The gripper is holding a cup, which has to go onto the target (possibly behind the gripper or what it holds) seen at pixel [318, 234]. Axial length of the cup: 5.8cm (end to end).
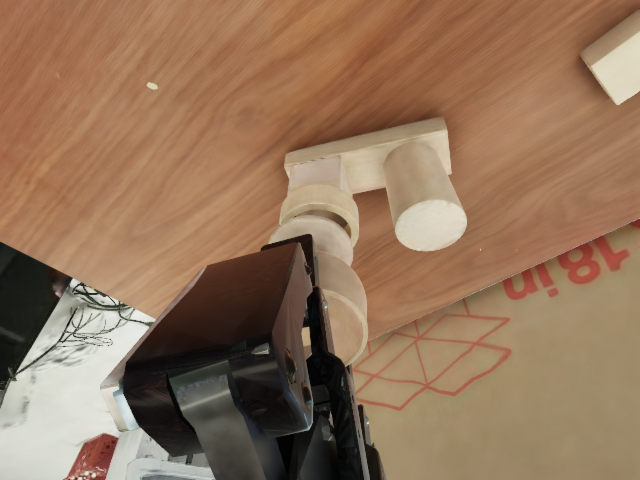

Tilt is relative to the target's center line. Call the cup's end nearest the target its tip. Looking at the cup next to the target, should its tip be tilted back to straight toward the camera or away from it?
Its tip should be tilted back toward the camera.
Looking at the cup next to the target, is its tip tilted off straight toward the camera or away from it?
Its tip is tilted off away from the camera.
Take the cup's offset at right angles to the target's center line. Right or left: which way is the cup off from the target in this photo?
It's off to the left.
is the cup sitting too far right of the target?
no
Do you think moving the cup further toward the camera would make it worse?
No
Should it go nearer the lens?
Yes
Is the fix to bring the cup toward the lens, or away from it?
Toward the lens, 2.1 mm.
